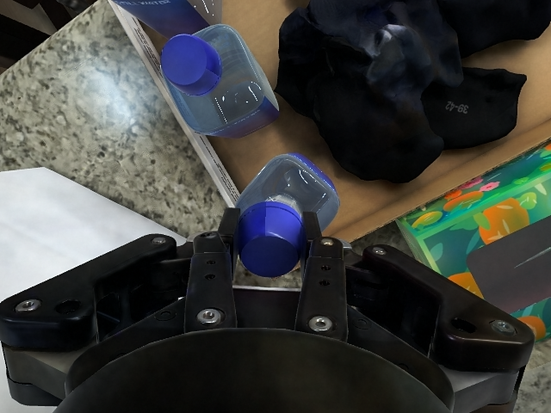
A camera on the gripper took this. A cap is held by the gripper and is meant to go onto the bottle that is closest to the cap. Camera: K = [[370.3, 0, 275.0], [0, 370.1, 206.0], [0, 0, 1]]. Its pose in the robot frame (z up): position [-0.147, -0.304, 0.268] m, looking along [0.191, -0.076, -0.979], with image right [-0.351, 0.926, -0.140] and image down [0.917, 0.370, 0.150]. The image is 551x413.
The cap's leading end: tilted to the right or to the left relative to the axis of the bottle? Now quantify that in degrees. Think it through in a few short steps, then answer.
Leading end at (270, 226)
20 mm back along its center line: (269, 255)
If it were straight, that would be at (263, 236)
The difference has a component of 4.9 px to the right
At about 2.26 px/mm, that's 4.9 / 2.26 = 2.2 mm
Its back end leans asin(2.2 / 20) = 6° that way, so its leading end points to the left
Answer: 6° left
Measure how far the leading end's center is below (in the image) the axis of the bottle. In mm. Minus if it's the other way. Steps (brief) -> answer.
Leading end at (270, 226), bottle at (276, 221)
Gap along the axis ≈ 26.1 mm
Pushed straight on, it lands at (277, 217)
Its miss has a component of 4.9 px toward the top of the picture
Scale that way ≈ 1.77 px/mm
Offset = 4.9 / 1.77 = 2.8 mm
Answer: -2.8
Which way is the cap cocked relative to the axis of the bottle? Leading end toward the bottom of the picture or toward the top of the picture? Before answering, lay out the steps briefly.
Leading end at (270, 226)
20 mm back along its center line: (269, 255)
If it were straight, that would be at (263, 236)
The difference has a component of 20.4 px toward the bottom of the picture
At about 2.22 px/mm, that's 20.4 / 2.22 = 9.2 mm
Its back end leans asin(9.2 / 20) = 27° that way, so its leading end points toward the top of the picture
Answer: Up
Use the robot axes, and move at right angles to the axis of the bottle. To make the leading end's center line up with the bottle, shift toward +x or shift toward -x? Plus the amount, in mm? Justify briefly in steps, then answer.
Move to the right ≈ -0.7 mm, along [-0.35, 0.94, 0.00]
Move toward the bottom of the picture ≈ 2.7 mm, along [0.94, 0.35, 0.00]
x: -0.7 × -0.35 + 2.7 × 0.94 = 2.8 mm
Answer: 2.8 mm +x
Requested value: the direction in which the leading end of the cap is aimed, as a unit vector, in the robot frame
[-0.39, -0.26, -0.88]
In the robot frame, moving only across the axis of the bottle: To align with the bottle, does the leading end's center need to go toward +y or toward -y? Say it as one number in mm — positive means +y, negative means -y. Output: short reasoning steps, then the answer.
Move to the right ≈ -0.7 mm, along [-0.35, 0.94, 0.00]
Move toward the bottom of the picture ≈ 2.7 mm, along [0.94, 0.35, 0.00]
y: -0.7 × 0.94 + 2.7 × 0.35 = 0.3 mm
Answer: 0.3
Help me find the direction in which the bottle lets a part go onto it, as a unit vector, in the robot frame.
[0.00, 0.00, -1.00]
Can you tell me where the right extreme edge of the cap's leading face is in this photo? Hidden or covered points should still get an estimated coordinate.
(303, 225)
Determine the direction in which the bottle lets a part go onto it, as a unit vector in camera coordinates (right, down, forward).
[0.14, -0.15, 0.98]
